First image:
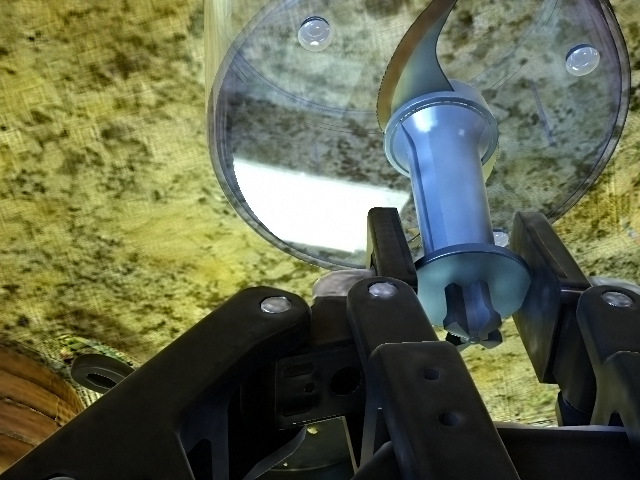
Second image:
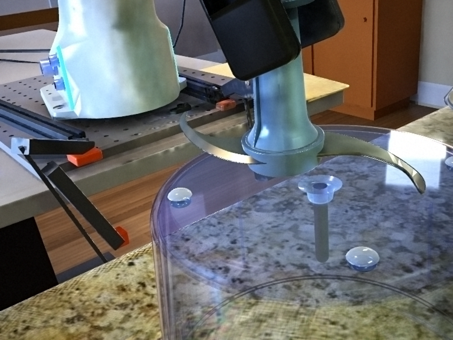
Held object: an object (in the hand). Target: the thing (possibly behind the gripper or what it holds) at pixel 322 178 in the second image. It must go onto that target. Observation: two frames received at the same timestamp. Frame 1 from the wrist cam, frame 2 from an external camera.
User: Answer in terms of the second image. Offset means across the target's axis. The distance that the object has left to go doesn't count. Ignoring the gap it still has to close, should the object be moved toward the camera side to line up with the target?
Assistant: Yes
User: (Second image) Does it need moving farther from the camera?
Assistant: No.
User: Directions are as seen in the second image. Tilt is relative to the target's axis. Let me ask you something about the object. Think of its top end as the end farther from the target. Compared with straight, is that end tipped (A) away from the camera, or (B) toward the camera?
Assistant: B
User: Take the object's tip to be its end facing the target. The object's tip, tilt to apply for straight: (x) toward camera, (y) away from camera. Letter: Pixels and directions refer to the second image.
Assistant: x
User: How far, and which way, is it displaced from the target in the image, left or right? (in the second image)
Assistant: 12.7 mm left
